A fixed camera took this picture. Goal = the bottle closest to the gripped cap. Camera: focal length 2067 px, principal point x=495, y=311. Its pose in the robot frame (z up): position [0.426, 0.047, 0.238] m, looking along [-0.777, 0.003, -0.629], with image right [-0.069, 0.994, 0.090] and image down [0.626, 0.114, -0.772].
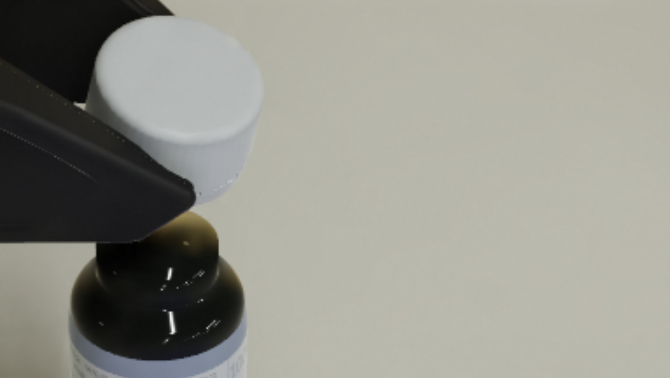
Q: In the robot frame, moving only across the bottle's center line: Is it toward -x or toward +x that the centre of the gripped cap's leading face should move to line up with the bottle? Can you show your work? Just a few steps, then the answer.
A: Move to the right ≈ -1.2 mm, along [-0.20, 0.98, 0.00]
Move away from the viewer ≈ -3.2 mm, along [-0.98, -0.20, 0.00]
x: -1.2 × -0.2 + -3.2 × -0.98 = 3.4 mm
Answer: +x
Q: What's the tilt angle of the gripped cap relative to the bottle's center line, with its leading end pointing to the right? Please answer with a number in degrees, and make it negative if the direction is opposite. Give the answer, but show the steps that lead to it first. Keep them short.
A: Leading end at x=164, y=145
10 mm back along its center line: x=177, y=93
If it were straight, that would be at x=164, y=79
The difference has a component of 13.4 px to the right
At about 8.07 px/mm, that's 13.4 / 8.07 = 1.7 mm
Its top leans asin(1.7 / 10) = 10° that way, so its leading end points to the left
Answer: -10
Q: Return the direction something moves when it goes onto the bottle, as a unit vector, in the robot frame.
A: [0.00, 0.00, -1.00]
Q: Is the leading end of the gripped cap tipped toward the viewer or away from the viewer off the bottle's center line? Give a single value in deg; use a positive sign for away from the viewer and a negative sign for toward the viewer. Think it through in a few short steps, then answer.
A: If it were straight, the gripped cap would be seen about 55° from end-on
It's seen about 42° from end-on
Its top leans 55 - 42 = 13° toward the viewer, so its leading end points away from the viewer
Answer: +13
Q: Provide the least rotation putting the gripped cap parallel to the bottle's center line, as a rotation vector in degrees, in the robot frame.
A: [12, -12, 0]
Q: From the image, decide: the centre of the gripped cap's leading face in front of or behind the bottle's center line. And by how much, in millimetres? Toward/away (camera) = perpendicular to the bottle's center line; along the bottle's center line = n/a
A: 3.2 mm behind
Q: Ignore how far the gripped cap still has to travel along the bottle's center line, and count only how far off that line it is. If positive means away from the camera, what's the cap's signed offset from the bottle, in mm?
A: +3.2 mm
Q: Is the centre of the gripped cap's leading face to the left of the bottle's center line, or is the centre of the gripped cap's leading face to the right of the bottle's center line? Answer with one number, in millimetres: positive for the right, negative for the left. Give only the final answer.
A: +1.2
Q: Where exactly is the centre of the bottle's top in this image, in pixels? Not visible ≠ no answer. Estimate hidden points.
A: x=157, y=241
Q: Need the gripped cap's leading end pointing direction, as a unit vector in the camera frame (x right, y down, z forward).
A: [-0.28, 0.59, 0.76]
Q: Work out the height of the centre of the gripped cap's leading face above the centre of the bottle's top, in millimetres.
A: 13.2
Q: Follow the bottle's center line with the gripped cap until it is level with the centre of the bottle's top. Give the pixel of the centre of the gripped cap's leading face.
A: x=165, y=226
